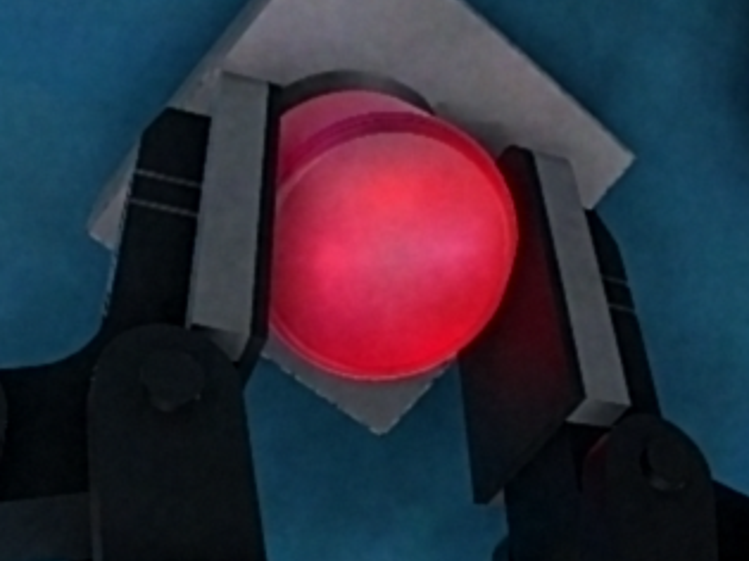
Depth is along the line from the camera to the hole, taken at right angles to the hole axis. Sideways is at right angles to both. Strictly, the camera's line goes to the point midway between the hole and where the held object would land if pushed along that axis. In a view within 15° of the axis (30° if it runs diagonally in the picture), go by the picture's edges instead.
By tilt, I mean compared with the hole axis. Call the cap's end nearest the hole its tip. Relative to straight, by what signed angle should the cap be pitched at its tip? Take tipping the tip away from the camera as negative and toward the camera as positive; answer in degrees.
+3°
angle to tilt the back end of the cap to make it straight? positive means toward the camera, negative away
-3°
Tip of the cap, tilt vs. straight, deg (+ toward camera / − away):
-3°
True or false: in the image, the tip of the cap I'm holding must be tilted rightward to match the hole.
True
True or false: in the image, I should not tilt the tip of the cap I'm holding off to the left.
True
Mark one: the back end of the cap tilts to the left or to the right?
right
